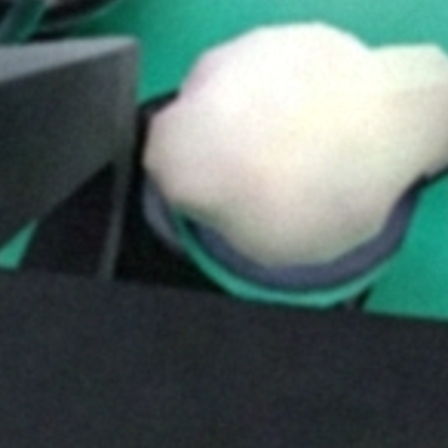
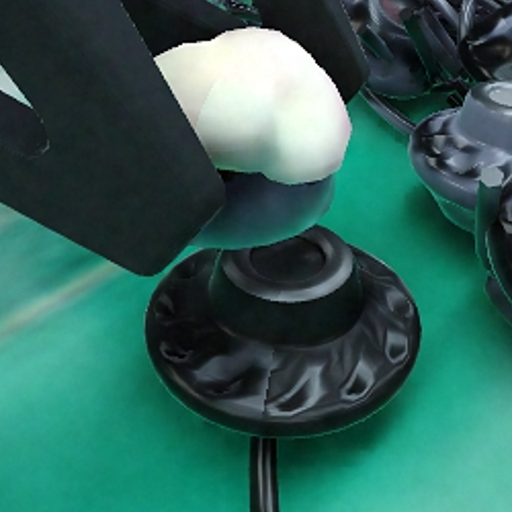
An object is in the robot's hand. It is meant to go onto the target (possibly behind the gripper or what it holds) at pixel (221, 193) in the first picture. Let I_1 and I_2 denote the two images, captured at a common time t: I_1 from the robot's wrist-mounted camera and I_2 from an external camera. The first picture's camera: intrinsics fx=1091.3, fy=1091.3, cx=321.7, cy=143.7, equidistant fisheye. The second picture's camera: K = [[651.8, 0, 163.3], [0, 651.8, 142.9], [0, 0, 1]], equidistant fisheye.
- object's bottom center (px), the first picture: (293, 190)
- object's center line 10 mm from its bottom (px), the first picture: (302, 149)
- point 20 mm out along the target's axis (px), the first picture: (228, 113)
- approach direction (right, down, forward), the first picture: [-0.12, 0.43, 0.90]
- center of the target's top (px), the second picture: (287, 253)
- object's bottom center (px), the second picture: (229, 185)
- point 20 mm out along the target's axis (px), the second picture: (293, 120)
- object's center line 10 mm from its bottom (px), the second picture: (227, 109)
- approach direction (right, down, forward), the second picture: [0.06, 0.88, 0.47]
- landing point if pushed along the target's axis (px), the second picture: (230, 272)
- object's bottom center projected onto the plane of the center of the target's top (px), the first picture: (282, 236)

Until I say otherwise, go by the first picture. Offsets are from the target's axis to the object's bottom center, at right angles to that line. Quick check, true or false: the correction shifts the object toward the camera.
False

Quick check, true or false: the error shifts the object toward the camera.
True

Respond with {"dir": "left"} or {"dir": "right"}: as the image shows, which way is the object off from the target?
{"dir": "right"}

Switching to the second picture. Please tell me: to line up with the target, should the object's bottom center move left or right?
right
